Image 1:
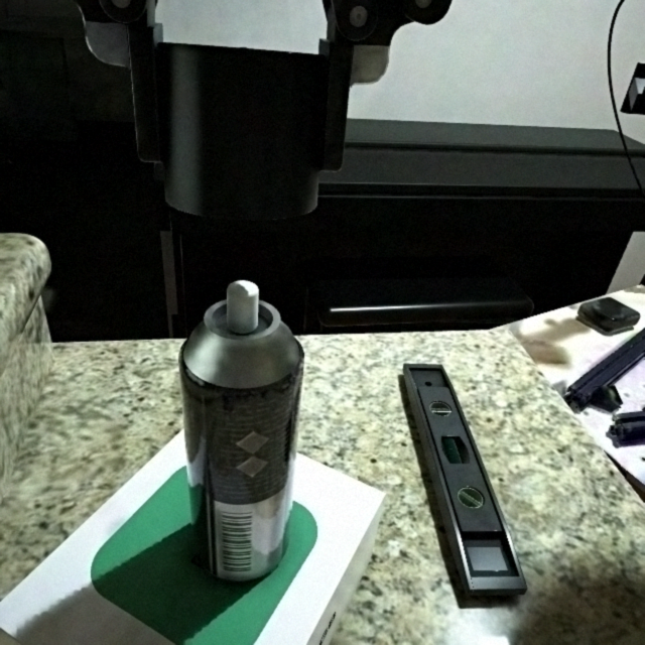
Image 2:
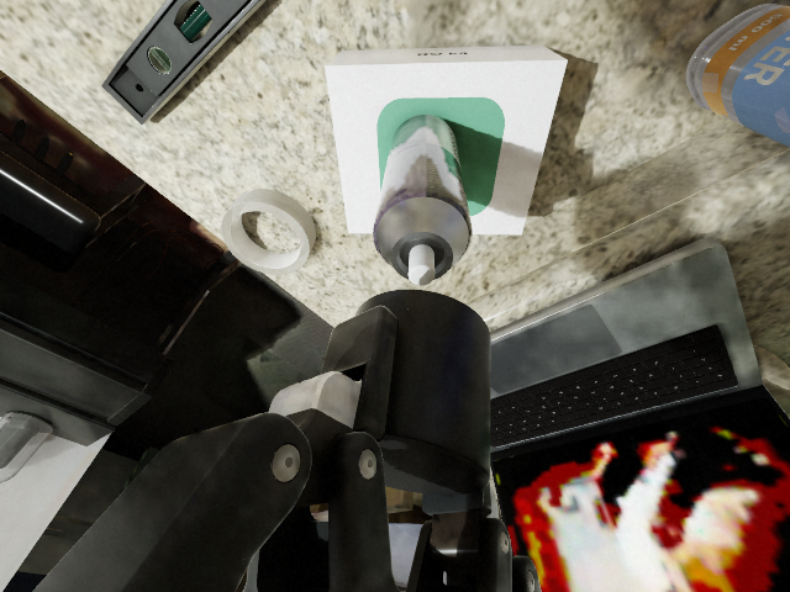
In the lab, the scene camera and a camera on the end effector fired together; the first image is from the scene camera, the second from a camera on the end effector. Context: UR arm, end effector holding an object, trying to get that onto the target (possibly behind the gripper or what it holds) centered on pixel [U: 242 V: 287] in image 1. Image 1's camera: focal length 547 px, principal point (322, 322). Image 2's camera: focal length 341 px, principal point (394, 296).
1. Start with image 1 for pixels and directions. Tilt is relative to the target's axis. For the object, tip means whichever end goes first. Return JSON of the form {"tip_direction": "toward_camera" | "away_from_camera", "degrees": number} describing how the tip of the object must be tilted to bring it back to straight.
{"tip_direction": "away_from_camera", "degrees": 9}
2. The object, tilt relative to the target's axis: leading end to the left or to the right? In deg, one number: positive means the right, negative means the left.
0
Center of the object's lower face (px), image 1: (242, 200)
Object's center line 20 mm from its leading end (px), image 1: (242, 139)
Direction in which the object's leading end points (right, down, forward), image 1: [-0.07, 0.90, 0.43]
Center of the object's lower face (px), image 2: (420, 336)
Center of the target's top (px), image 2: (421, 277)
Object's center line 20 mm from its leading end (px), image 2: (412, 383)
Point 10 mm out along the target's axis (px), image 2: (421, 292)
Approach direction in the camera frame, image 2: [0.06, -0.68, 0.73]
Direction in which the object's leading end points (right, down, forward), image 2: [0.18, -0.73, 0.66]
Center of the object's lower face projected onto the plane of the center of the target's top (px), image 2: (420, 277)
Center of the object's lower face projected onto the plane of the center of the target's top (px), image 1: (242, 286)
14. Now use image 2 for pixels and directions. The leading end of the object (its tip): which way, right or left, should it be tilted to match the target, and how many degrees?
Left, 7°
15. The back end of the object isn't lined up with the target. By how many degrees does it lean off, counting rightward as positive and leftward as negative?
-7°
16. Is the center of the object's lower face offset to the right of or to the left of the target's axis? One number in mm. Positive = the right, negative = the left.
-0.3
